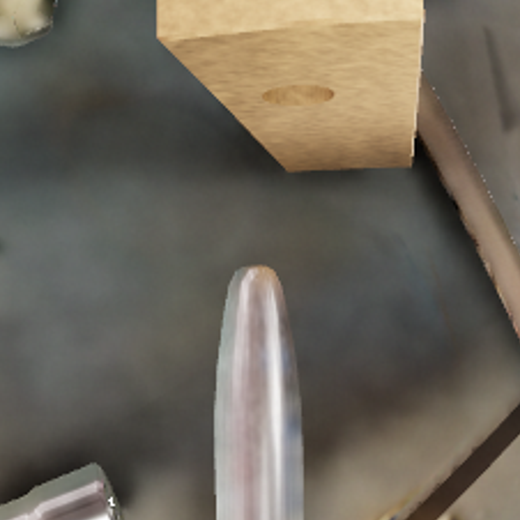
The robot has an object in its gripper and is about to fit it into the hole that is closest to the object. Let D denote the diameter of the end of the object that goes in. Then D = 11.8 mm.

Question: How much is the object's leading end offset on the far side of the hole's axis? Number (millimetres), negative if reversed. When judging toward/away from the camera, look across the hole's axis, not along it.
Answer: -3.0
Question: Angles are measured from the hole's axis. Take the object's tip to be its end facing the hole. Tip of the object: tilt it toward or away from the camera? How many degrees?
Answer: Toward, 6°
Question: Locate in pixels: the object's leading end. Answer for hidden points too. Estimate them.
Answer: (254, 267)
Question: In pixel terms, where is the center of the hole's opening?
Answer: (298, 95)
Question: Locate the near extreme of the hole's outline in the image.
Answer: (299, 85)
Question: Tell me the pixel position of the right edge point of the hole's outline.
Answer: (334, 95)
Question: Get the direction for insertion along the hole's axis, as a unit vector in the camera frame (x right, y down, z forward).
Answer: [-0.03, -1.00, -0.06]
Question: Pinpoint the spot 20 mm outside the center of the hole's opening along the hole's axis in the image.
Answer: (302, 207)
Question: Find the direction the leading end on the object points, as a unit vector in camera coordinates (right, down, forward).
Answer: [-0.01, -1.00, 0.04]
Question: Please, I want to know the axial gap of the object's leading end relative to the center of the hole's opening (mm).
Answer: 30.2
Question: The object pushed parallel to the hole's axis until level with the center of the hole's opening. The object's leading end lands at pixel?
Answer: (249, 92)
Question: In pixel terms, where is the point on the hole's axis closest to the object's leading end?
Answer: (304, 267)
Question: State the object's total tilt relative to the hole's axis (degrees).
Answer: 6
